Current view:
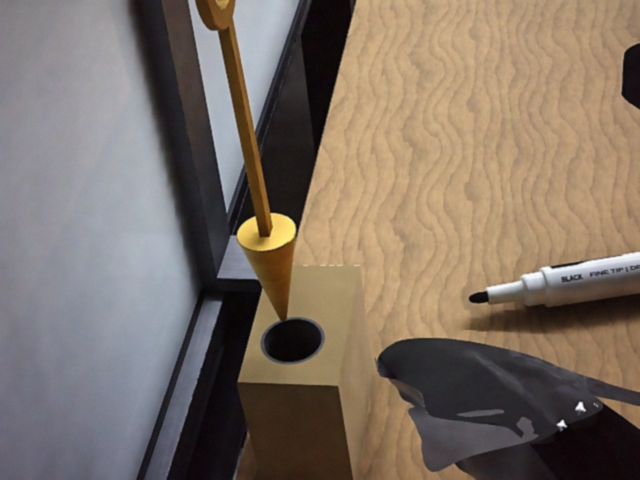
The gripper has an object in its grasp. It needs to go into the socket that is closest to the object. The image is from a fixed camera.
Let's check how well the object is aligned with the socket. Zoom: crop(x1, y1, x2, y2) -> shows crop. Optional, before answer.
crop(160, 180, 430, 450)
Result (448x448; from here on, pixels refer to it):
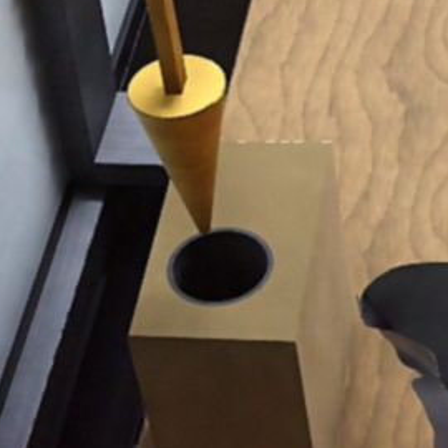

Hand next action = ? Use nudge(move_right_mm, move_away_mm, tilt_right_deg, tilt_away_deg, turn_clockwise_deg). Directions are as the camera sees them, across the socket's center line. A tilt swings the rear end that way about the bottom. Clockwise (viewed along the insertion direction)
nudge(1.5, -1.7, 0, -2, 0)

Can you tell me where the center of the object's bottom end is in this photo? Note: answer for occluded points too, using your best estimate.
[204, 231]

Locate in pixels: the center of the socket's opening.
[219, 265]

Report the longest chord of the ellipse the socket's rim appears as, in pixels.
97 px

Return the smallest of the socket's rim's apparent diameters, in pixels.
70 px

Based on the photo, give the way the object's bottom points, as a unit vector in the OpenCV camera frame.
[0.12, 0.77, 0.63]

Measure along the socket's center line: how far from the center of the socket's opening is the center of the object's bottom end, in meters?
0.008 m

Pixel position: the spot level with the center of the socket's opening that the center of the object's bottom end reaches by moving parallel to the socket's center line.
[210, 260]
